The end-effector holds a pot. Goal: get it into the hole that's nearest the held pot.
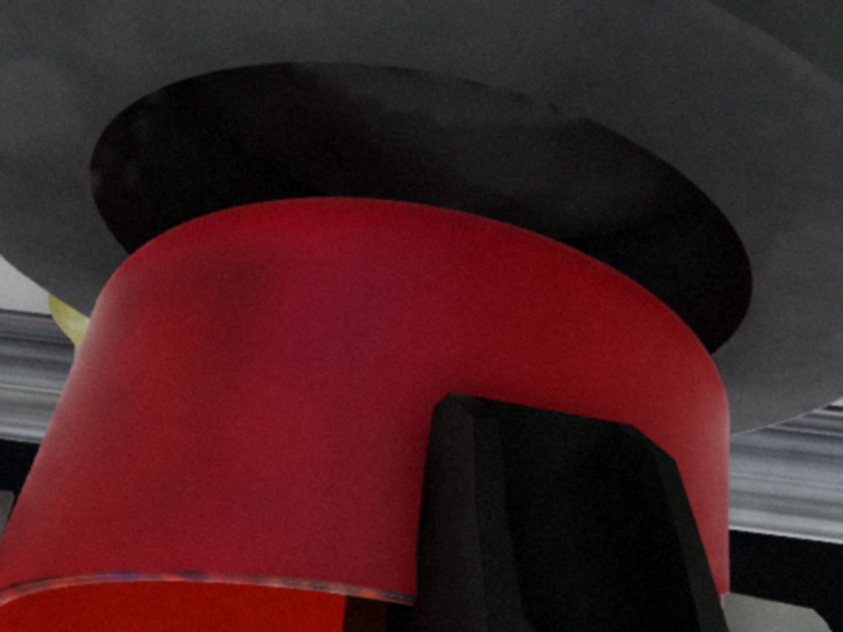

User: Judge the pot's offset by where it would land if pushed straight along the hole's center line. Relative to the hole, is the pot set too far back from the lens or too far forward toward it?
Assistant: Too far back from the lens, 4.9 mm.

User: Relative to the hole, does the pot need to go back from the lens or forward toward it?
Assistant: Forward toward the lens, 4.9 mm.

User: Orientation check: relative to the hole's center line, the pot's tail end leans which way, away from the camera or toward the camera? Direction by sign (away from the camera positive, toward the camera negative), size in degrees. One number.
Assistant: -4.2

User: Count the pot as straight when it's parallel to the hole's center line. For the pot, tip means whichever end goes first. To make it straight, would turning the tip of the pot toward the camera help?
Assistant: Yes

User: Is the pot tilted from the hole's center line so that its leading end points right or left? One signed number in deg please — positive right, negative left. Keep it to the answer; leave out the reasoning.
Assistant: -0.7

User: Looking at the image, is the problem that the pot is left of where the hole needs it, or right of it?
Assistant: It's right of it.

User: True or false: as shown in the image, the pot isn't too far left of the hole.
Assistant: True

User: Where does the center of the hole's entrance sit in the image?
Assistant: (421,263)

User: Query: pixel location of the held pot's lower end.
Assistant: (417,356)

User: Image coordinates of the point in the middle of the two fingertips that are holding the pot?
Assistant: (522,439)

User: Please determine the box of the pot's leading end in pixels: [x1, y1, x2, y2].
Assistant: [129, 187, 708, 476]

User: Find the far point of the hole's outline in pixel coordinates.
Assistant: (398,384)

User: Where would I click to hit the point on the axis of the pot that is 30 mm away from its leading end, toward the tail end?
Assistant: (378,573)

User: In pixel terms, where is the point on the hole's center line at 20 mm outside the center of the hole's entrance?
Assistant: (392,404)

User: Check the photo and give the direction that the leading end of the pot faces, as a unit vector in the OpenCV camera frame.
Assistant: [0.13, -0.90, 0.41]

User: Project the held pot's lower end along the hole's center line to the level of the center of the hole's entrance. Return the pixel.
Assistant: (432,282)
